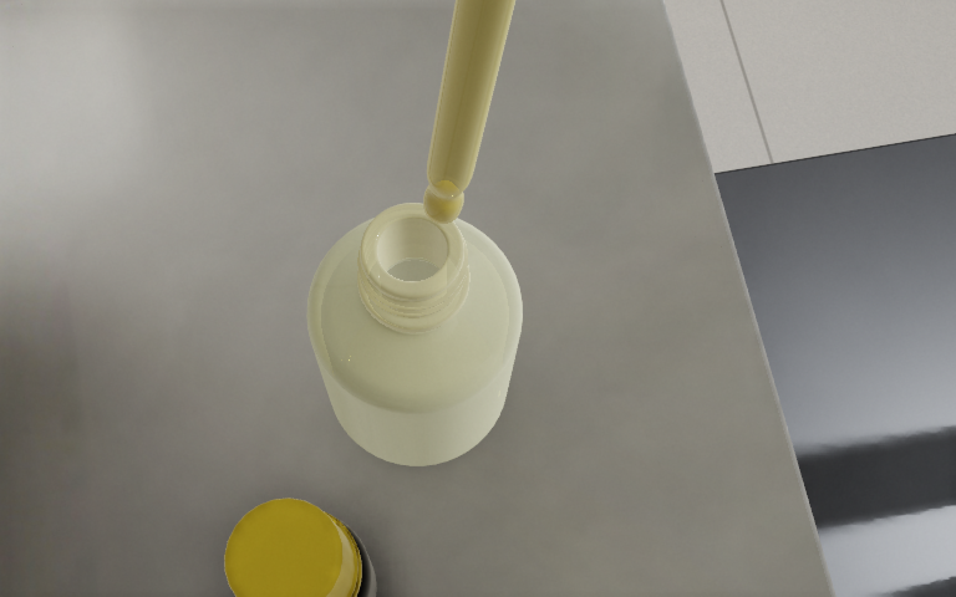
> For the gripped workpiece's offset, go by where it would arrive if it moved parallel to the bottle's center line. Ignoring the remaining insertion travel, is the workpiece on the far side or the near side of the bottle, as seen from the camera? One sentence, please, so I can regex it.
It is on the far side.
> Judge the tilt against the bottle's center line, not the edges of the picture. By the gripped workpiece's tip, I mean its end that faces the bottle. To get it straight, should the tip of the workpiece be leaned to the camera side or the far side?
Lean it 6° to the far side.
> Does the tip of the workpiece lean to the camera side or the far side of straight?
It leans to the camera side, by 6°.
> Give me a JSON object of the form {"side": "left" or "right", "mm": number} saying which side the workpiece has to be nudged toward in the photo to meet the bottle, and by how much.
{"side": "left", "mm": 4.5}
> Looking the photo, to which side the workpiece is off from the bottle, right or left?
Right
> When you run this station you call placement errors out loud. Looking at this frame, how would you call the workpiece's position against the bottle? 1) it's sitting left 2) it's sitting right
2
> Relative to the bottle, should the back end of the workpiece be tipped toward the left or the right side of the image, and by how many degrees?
Toward the left side, 6 degrees
